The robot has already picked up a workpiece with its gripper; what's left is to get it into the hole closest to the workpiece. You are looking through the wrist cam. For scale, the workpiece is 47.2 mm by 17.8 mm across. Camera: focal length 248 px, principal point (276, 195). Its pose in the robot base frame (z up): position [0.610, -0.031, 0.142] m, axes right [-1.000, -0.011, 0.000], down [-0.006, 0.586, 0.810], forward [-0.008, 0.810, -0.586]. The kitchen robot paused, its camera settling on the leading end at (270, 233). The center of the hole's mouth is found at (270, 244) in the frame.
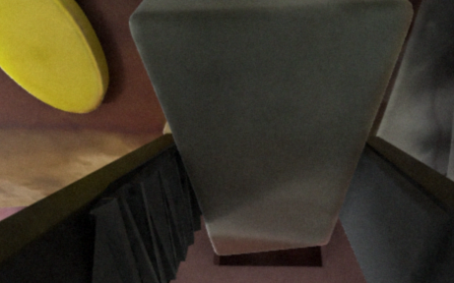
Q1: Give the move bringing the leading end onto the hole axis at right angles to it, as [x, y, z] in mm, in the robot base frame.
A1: [0.0, 0.0, 3.1]
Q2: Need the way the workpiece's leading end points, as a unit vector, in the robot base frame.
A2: [0.01, 1.00, 0.05]
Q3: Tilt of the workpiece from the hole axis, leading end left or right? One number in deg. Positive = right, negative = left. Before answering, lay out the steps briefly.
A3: Leading end at (270, 233)
50 mm back along its center line: (269, 141)
If it were straight, that would be at (268, 148)
The difference has a component of 1.4 px right
At about 3.65 px/mm, that's 1.4 / 3.65 = 0.4 mm
Its back end leans asin(0.4 / 50) = 0° that way
Final answer: 0
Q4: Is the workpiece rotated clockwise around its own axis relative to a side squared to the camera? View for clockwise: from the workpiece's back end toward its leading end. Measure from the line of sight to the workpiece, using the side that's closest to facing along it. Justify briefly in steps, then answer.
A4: Across its leading end, its midline runs from (216, 238) to (322, 228)
Square to the camera, that would run from (217, 233) to (323, 232)
So it's rolled about 5° counterclockwise
Final answer: No
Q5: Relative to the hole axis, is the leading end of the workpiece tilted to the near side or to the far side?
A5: Near side
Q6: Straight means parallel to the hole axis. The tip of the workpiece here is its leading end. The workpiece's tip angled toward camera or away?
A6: toward
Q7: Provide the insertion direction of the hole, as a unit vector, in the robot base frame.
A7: [0.00, 1.00, 0.00]
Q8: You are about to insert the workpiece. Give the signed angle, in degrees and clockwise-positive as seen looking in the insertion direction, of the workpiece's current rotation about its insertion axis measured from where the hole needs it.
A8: -7°
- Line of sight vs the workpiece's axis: 30°
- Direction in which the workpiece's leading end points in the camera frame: [-0.02, 0.63, 0.78]
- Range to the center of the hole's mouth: 11.2 cm
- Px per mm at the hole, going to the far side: 2.1
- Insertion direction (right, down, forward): [-0.01, 0.59, 0.81]
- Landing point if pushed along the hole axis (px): (270, 238)
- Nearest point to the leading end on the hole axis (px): (270, 239)
